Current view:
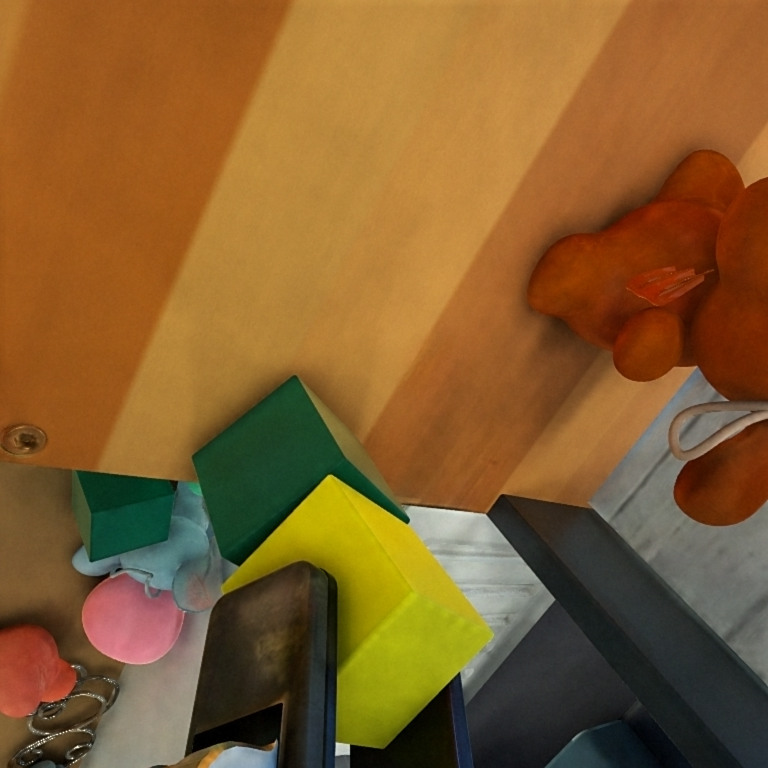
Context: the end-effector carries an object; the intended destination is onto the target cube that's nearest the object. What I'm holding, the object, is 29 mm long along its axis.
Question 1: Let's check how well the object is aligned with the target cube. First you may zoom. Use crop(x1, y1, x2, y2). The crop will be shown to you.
crop(130, 358, 540, 768)
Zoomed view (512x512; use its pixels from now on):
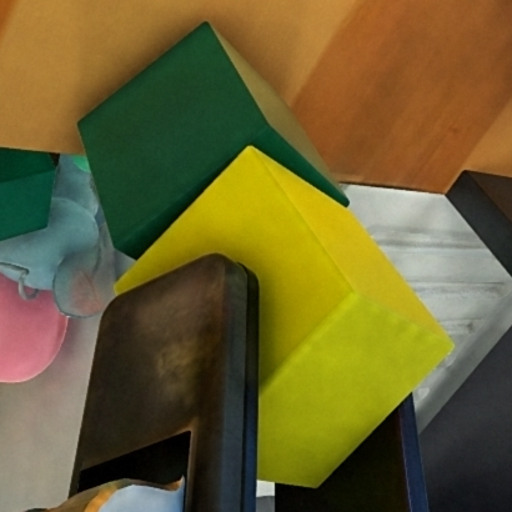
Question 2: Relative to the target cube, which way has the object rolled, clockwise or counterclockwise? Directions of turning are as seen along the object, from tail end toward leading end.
counterclockwise
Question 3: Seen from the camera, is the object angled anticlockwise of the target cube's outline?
Yes
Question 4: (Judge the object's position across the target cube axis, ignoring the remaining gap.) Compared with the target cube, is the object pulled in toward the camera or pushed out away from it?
Pushed out
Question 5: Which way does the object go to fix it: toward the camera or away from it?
Toward the camera, 1.6 mm.
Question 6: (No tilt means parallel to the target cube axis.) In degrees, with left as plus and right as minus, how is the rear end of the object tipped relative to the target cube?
-4.4°
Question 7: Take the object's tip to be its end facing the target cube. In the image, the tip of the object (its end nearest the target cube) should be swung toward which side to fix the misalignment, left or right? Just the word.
right
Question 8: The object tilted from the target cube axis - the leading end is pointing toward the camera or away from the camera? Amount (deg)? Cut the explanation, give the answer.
away, 2.4°
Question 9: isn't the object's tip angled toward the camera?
no
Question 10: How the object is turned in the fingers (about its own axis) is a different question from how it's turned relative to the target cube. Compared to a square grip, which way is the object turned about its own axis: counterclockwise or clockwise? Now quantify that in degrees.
counterclockwise, 2.7°
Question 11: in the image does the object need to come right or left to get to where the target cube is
right
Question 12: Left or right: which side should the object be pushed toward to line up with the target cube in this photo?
right
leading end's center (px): [240, 244]
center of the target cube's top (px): [242, 225]
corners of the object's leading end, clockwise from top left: [248, 142], [350, 209], [233, 329], [110, 285]
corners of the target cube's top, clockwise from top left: [110, 249], [269, 124], [353, 204], [220, 310]
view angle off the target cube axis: 53.4°
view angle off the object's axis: 52.3°
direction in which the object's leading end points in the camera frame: [-0.48, -0.48, 0.73]
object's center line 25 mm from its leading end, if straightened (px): [306, 386]
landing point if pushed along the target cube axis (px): [236, 235]
